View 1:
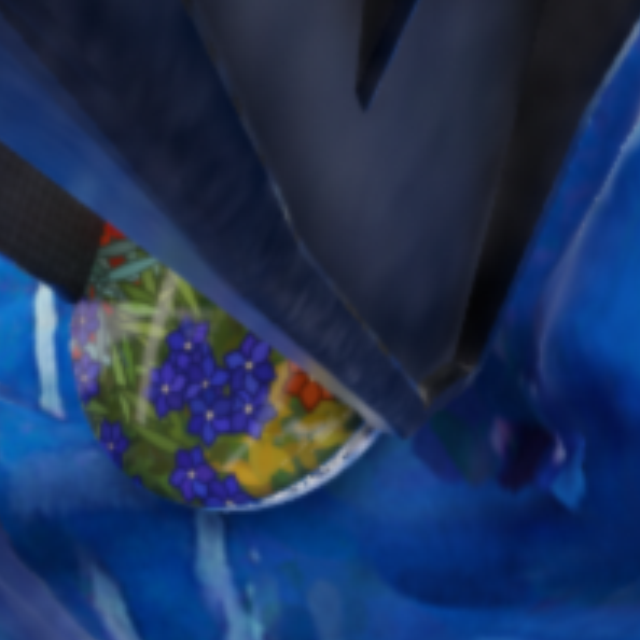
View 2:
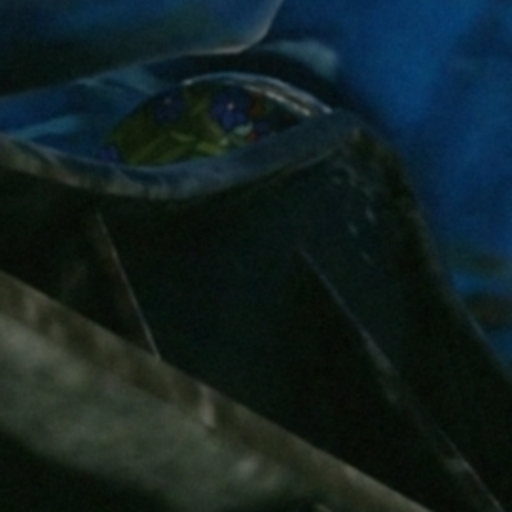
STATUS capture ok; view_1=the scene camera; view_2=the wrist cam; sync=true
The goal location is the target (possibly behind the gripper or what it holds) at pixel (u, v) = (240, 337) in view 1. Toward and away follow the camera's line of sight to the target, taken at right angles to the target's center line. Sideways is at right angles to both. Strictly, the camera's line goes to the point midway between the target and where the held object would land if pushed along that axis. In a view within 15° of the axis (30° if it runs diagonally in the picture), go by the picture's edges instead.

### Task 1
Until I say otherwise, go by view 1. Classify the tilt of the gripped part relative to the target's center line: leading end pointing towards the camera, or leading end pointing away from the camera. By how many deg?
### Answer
Away, 4 degrees
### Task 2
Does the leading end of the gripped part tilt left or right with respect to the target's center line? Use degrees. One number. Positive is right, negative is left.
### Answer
14
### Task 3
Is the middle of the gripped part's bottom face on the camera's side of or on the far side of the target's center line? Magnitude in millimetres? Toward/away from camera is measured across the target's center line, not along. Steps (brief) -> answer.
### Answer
View 1: leading end at (222, 313), target at (240, 337)
View 2: leading end at (216, 247), target at (238, 227)
Let g be the gap along the axis, d the offset away from view 1's camera, and s the offset to the right in view 1
s ≈ 0.4 mm
In view 1 it looks 3.3 mm out along the axis: 0.58 g + 0.81 d = 3.3
In view 2 it looks 3.8 mm out along the axis: 0.5 g - 0.8 d + 0.34 s = 3.8
Solving: g = 6.5 mm, d = -0.5 mm
So: Camera's side, 0.5 mm
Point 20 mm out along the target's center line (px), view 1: (156, 249)
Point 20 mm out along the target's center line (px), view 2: (174, 280)
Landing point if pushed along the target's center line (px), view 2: (235, 231)
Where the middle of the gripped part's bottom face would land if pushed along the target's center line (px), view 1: (245, 338)
